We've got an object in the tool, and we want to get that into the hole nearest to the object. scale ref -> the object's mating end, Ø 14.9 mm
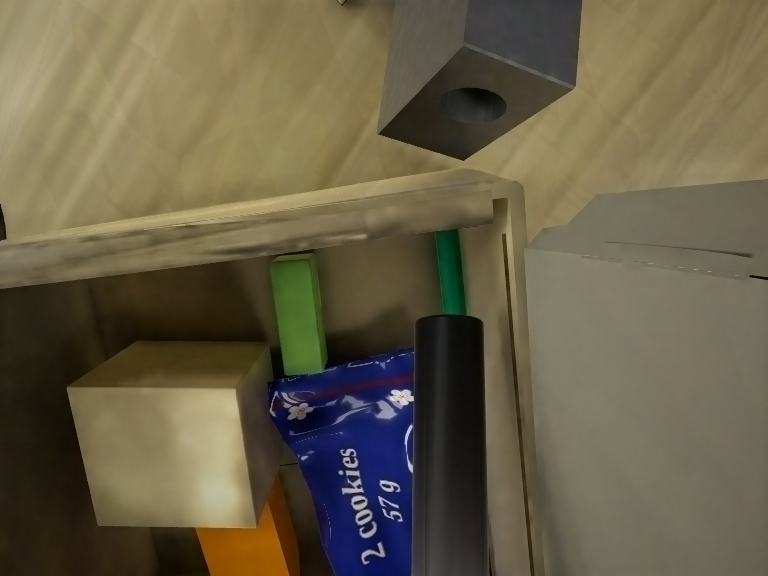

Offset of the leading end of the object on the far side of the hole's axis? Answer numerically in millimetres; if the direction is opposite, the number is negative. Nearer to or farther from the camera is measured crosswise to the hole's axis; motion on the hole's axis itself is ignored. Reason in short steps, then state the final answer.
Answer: Leading end at [448, 320], hole at [471, 106]
Gap along the axis ≈ 52.2 mm
Pushed straight in, it lands at [473, 102]
Its miss has a component of 4.5 px nearer to the camera
Scale that way ≈ 2.21 px/mm
Offset = 4.5 / 2.21 = 2.0 mm
Answer: -2.0
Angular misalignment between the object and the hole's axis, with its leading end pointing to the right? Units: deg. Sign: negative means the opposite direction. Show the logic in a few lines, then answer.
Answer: Leading end at [448, 320]
30 mm back along its center line: [449, 465]
If it were straight, that would be at [432, 462]
The difference has a component of 16.7 px to the right
At about 4.9 px/mm, that's 16.7 / 4.9 = 3.4 mm
Its back end leans asin(3.4 / 30) = 7° that way, so its leading end points to the left
Answer: -7
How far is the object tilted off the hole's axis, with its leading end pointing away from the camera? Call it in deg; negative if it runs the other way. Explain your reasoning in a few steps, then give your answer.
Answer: Leading end at [448, 320]
30 mm back along its center line: [449, 465]
If it were straight, that would be at [432, 462]
The difference has a component of 1.5 px nearer to the camera
At about 0.63 px/mm, that's 1.5 / 0.63 = 2.4 mm
Its back end leans asin(2.4 / 30) = 5° that way, so its leading end points further from the camera
Answer: 5
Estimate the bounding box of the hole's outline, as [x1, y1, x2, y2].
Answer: [437, 87, 506, 123]
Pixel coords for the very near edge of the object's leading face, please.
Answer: [449, 313]
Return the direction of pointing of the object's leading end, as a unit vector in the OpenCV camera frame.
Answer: [0.03, -0.96, 0.26]
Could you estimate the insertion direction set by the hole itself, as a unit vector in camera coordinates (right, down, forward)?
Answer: [0.13, -0.98, 0.18]
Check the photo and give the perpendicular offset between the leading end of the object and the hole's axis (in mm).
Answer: 2.1
